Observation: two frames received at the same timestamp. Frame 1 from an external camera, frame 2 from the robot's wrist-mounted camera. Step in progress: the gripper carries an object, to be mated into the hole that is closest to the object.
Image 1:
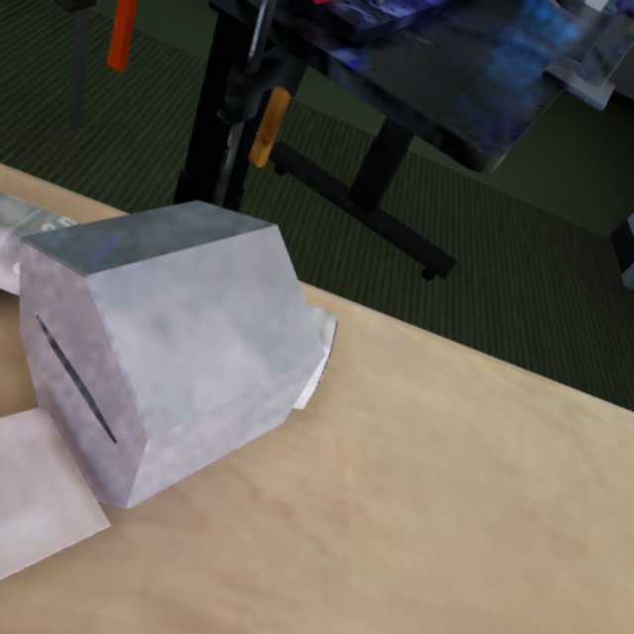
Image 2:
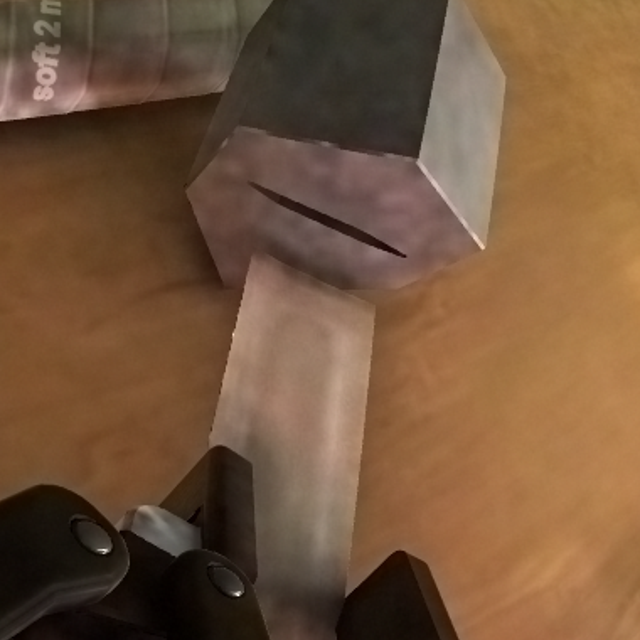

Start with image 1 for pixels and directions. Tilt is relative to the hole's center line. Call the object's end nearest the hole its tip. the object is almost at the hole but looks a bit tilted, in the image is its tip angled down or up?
its tip is angled down.

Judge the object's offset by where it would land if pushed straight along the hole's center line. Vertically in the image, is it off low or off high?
Low

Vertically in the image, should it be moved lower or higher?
Higher

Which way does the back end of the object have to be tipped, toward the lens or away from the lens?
Away from the lens

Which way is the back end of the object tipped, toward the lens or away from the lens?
Toward the lens

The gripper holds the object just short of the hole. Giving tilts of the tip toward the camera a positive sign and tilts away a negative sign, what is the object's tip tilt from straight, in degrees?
-12°

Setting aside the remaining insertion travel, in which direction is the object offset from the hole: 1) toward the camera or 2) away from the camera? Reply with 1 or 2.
2
